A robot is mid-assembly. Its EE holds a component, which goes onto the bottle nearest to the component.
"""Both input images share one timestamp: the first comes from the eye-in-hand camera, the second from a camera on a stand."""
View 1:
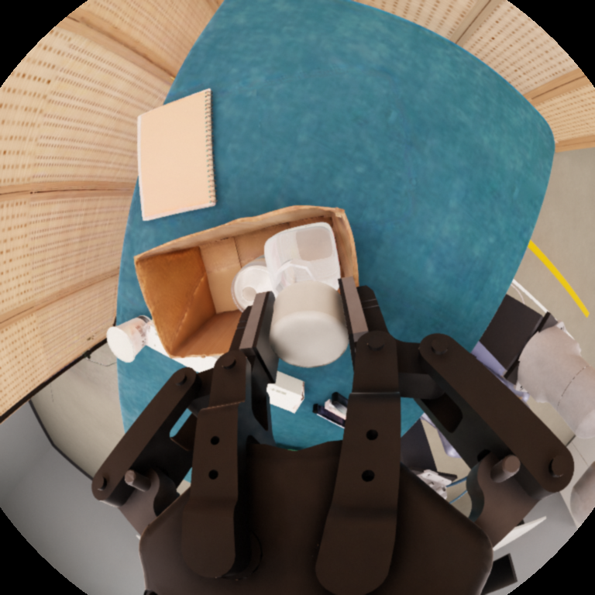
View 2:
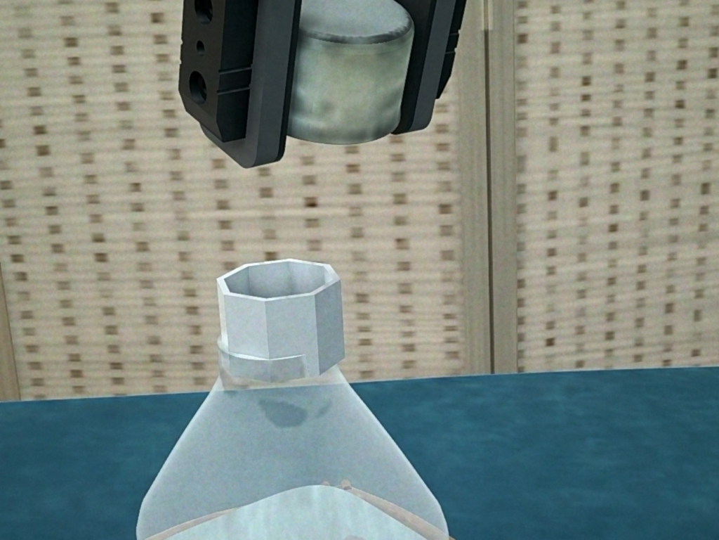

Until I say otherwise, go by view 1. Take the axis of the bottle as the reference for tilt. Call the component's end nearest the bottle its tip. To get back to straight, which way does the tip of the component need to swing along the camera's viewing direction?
Away from the camera
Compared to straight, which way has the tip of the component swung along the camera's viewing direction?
Toward the camera
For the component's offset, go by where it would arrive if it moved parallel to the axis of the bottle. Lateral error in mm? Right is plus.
11.4 mm
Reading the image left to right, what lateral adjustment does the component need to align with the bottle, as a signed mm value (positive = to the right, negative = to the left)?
-11.4 mm
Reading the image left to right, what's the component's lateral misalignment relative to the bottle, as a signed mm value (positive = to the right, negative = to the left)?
+11.4 mm
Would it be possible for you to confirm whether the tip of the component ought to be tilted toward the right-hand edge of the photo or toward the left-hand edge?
It ought to be tilted toward the right-hand edge.
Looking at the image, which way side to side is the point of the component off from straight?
Left
